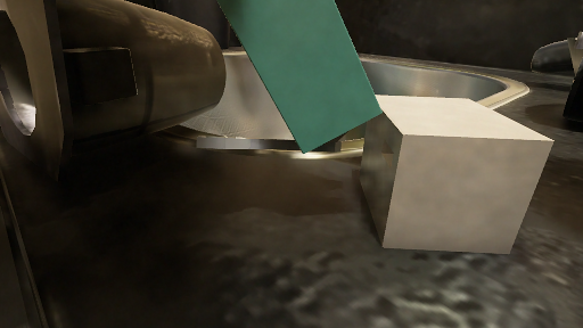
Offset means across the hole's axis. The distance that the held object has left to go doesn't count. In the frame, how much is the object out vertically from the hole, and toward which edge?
1 mm, toward the top edge
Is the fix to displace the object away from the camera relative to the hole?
No
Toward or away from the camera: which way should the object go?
Toward the camera
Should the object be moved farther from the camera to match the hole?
No
